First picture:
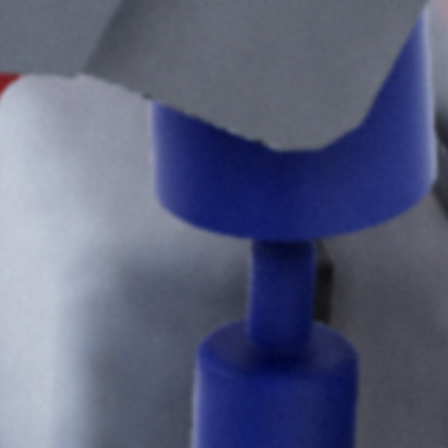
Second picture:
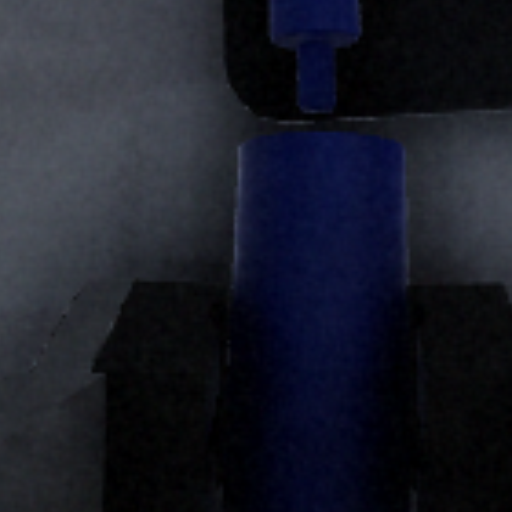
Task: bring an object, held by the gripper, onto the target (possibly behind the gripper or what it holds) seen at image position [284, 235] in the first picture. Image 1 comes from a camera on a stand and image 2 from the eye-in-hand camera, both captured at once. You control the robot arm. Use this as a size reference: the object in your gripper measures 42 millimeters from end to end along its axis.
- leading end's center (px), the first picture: x=294, y=174
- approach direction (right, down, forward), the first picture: [-0.07, 0.96, 0.28]
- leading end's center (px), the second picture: x=322, y=150
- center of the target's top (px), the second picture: x=317, y=111
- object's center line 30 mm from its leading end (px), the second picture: x=317, y=487
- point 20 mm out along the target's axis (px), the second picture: x=326, y=310
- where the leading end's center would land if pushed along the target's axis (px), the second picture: x=320, y=111
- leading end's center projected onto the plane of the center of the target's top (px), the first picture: x=290, y=233
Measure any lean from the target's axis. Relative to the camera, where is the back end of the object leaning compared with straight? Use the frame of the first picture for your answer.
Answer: Toward the camera
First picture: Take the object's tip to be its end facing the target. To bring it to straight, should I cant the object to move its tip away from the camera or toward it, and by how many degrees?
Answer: Tip toward the camera, 5°
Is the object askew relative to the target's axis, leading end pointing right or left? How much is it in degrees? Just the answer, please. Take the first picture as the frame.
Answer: right, 6°
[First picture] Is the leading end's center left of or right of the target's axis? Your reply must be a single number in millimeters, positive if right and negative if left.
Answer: 0
